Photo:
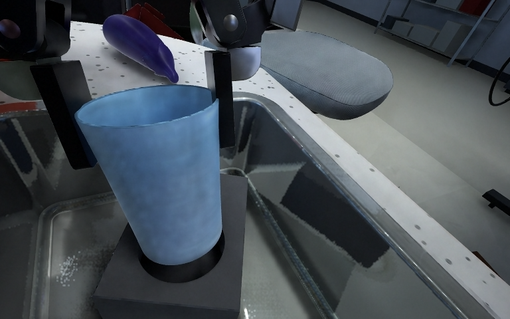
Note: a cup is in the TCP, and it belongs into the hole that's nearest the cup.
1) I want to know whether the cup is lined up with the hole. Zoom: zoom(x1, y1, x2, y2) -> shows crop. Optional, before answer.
zoom(30, 9, 340, 319)
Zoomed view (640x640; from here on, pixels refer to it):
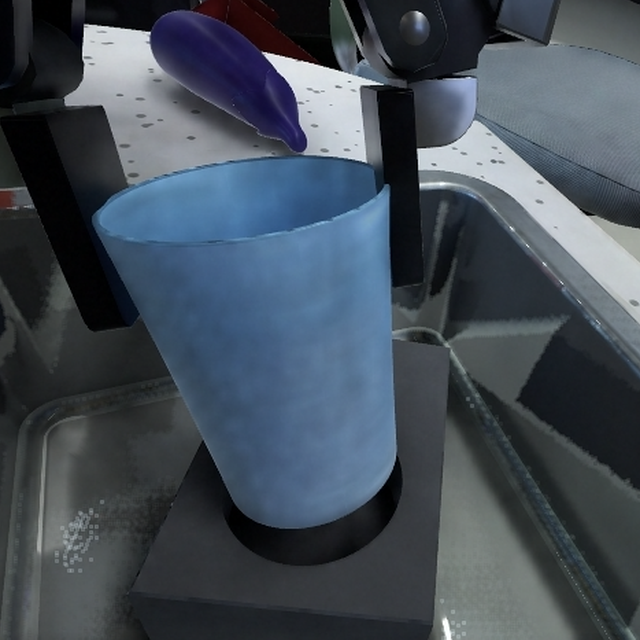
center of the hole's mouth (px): (315, 478)
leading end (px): (316, 462)
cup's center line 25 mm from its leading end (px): (296, 378)
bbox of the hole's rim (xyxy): [220, 410, 402, 565]
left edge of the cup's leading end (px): (230, 477)
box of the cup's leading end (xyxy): [229, 408, 397, 531]
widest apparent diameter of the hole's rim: 184 px
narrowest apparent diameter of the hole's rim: 153 px
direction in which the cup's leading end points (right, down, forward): [0.03, 0.86, 0.51]
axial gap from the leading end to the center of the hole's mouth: 7 mm
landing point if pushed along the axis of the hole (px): (315, 478)
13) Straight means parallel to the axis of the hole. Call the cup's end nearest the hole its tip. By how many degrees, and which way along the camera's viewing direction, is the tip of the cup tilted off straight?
12° toward the camera
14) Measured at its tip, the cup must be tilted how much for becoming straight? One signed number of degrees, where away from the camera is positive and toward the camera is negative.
+12°
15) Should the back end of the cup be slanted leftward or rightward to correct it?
It should be slanted rightward.
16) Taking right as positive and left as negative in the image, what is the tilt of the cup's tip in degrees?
10°
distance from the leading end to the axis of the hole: 0 mm
